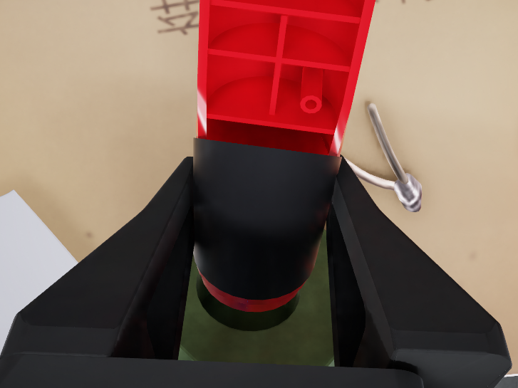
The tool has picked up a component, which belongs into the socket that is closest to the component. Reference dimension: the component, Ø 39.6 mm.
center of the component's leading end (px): [252, 267]
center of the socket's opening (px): [248, 284]
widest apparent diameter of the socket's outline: 105 px
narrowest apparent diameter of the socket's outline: 86 px
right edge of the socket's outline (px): [300, 292]
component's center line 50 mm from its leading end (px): [267, 152]
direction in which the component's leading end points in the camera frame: [-0.09, 0.73, 0.68]
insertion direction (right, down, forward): [-0.10, 0.72, 0.69]
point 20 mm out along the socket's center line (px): [253, 251]
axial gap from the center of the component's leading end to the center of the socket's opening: 27.9 mm
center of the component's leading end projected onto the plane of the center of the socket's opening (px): [245, 313]
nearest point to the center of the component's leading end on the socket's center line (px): [255, 237]
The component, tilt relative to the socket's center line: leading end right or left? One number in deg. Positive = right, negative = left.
1
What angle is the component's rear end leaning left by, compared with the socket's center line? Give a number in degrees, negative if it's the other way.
1
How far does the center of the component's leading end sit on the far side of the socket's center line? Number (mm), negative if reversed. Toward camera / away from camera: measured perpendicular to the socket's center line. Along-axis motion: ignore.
-13.1
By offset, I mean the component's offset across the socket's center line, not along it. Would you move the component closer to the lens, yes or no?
No
